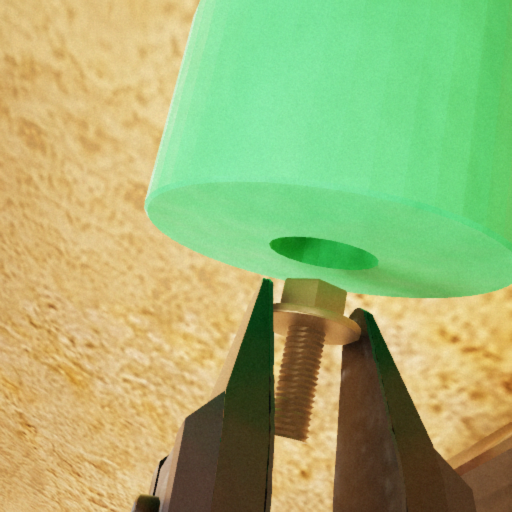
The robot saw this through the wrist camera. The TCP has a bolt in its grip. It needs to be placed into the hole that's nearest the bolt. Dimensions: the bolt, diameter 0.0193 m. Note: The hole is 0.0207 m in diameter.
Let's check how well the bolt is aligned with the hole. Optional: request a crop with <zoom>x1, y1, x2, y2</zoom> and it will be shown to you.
<zoom>160, 160, 440, 440</zoom>
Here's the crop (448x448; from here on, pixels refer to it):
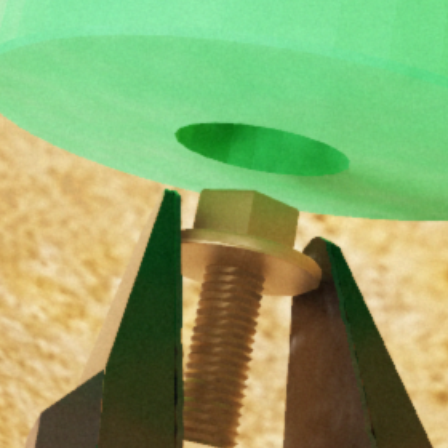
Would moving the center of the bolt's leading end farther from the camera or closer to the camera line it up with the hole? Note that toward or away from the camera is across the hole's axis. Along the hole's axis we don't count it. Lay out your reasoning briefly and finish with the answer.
Leading end at (246, 206), hole at (261, 151)
Gap along the axis ≈ 6.6 mm
Pushed straight in, it lands at (256, 153)
Its miss has a component of 3.5 px farther from the camera
Scale that way ≈ 2.07 px/mm
Offset = 3.5 / 2.07 = 1.7 mm
=> Closer
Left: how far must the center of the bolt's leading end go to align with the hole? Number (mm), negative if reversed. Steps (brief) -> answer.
Leading end at (246, 206), hole at (261, 151)
Gap along the axis ≈ 6.6 mm
Pushed straight in, it lands at (256, 153)
Its miss has a component of 4.3 px left
Scale that way ≈ 8.44 px/mm
Offset = 4.3 / 8.44 = 0.5 mm
=> -0.5
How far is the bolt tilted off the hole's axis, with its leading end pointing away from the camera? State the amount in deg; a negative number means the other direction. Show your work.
If it were straight, the bolt would be seen about 79° from end-on
It's seen about 71° from end-on
Its tail end leans 79 - 71 = 8° closer to the camera, so its leading end points farther from the camera
=> 8
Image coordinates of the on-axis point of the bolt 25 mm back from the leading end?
(207, 422)
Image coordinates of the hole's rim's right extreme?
(350, 166)
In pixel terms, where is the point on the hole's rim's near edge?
(265, 127)
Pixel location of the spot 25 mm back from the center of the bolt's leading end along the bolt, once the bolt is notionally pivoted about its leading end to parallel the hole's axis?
(208, 422)
